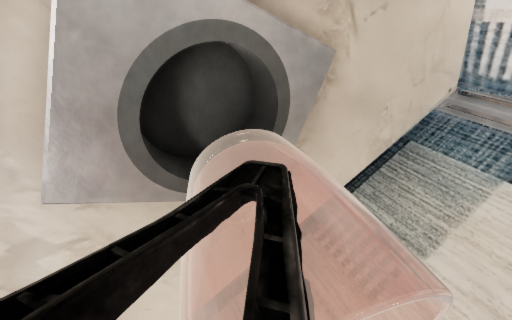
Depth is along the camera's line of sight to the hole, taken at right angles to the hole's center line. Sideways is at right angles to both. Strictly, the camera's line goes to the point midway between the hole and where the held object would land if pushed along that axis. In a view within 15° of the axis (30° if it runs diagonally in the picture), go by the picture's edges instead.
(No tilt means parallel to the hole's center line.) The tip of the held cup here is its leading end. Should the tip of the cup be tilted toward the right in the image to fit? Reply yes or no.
no
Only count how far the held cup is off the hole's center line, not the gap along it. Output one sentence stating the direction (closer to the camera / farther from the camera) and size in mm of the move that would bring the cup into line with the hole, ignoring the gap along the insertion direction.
Move it 31.9 mm closer to the camera.
